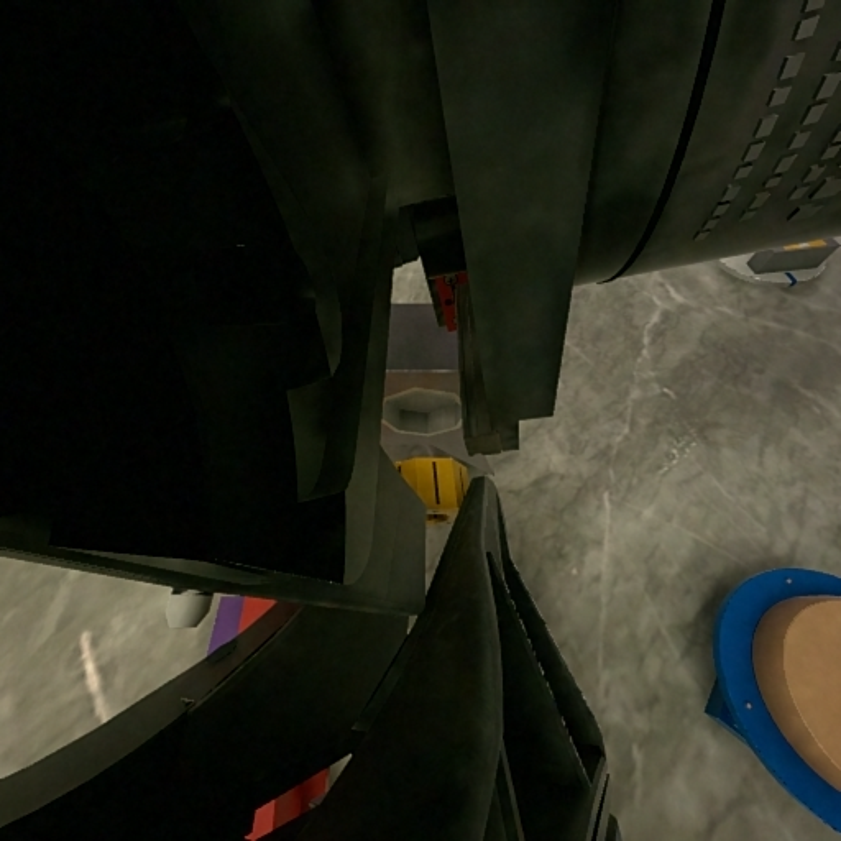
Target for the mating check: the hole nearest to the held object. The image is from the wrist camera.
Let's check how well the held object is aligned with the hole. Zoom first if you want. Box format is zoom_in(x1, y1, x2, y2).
zoom_in(320, 340, 500, 520)
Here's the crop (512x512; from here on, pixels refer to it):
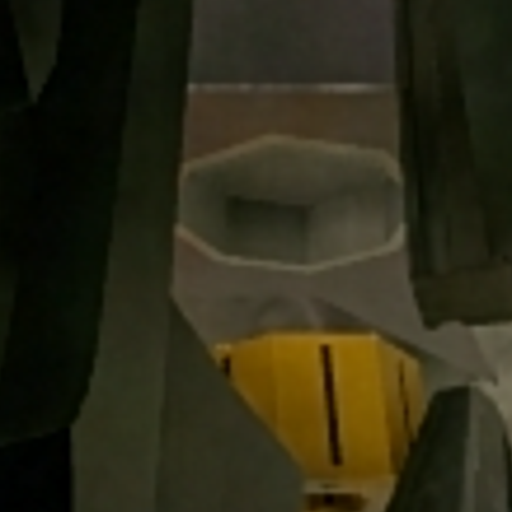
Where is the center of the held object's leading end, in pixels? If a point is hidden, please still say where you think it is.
(290, 370)
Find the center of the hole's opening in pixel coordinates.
(292, 211)
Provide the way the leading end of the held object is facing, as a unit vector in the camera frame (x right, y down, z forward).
[-0.07, -0.89, 0.45]
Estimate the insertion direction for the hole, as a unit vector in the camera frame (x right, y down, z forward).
[0.01, -0.87, 0.49]
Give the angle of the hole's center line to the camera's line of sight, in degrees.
60
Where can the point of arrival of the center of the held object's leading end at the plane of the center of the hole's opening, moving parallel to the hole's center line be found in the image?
(291, 211)
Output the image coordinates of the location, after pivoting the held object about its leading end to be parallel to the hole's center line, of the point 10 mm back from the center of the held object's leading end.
(290, 446)
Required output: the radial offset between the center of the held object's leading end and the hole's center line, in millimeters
0.2
